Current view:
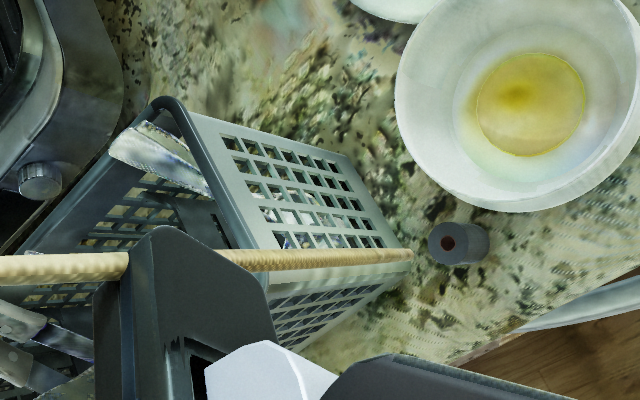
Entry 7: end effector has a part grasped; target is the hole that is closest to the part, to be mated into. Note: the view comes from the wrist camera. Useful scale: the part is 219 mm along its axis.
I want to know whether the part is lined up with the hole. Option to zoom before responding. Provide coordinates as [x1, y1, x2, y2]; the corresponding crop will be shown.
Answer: [370, 190, 490, 310]
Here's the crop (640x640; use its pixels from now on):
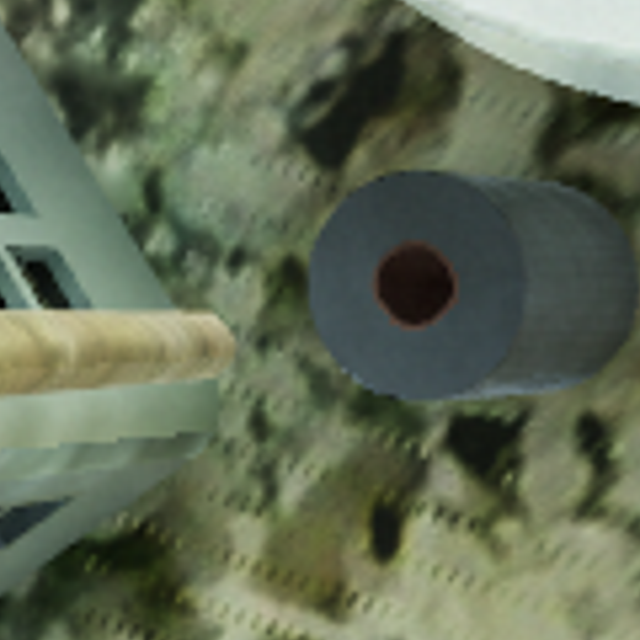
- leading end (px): x=205, y=346
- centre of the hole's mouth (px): x=414, y=285
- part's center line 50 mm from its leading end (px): x=59, y=351
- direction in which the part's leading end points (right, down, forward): [0.34, 0.08, 0.94]
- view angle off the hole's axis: 20 degrees
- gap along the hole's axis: 30.2 mm
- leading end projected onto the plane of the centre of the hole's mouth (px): x=340, y=341
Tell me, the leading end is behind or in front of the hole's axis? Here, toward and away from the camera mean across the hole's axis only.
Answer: behind
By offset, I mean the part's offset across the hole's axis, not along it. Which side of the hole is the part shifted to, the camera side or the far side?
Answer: The far side, 7.3 mm.
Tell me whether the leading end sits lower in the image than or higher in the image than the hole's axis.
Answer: lower
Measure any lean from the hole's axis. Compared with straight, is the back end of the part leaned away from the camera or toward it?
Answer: Toward the camera
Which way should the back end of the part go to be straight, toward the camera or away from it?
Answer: Away from the camera, by 13°.
